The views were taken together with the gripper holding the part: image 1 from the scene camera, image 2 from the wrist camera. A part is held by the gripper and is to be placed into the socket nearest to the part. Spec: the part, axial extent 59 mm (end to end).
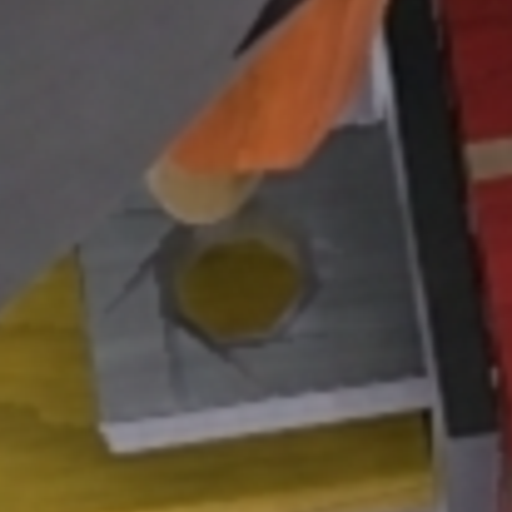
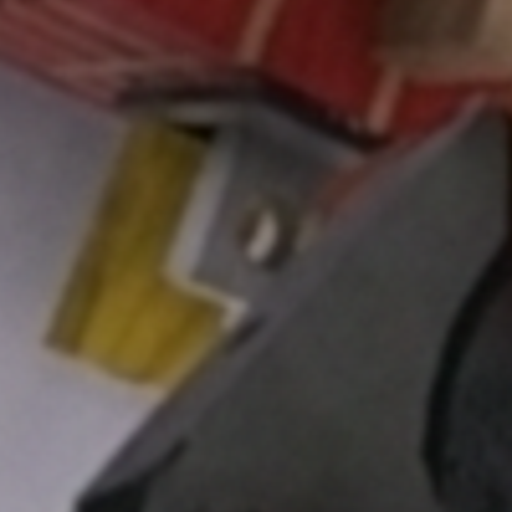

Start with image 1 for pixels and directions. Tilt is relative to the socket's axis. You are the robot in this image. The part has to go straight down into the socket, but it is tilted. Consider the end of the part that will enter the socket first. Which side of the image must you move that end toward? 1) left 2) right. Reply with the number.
2
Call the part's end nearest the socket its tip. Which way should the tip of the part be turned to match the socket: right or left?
Right
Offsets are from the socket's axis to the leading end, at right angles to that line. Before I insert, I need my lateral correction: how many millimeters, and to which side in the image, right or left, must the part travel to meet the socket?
1.3 mm, right
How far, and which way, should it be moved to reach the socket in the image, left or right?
1.3 mm right
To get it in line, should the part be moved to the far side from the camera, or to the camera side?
To the camera side, 1.2 mm.
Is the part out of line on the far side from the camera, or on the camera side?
On the far side from the camera, 1.2 mm.
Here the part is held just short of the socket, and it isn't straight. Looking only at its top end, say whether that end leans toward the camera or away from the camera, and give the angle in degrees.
Away from the camera, 7°
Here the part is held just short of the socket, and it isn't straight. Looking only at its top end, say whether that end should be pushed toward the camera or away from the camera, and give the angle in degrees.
Toward the camera, 7°
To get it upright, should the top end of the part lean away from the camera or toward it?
toward
